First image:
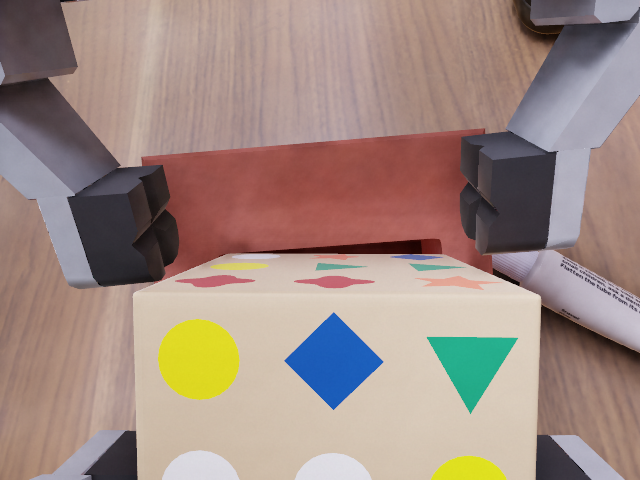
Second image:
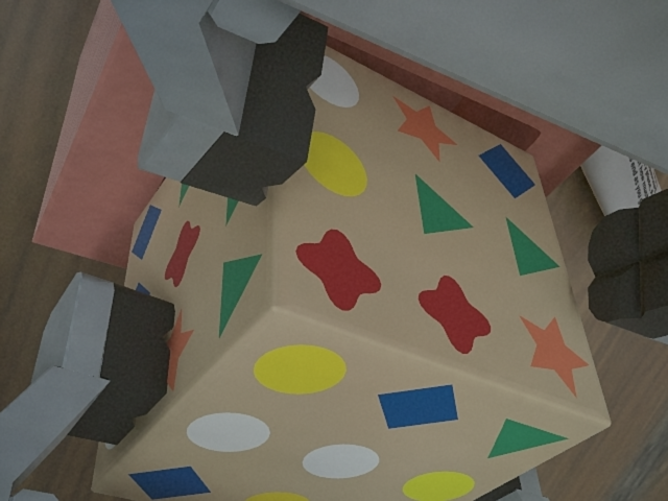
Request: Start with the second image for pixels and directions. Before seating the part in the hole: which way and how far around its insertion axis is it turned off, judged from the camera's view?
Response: clockwise 4°
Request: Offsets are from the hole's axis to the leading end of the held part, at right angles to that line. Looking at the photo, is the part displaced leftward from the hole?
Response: Yes
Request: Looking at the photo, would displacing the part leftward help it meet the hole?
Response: No
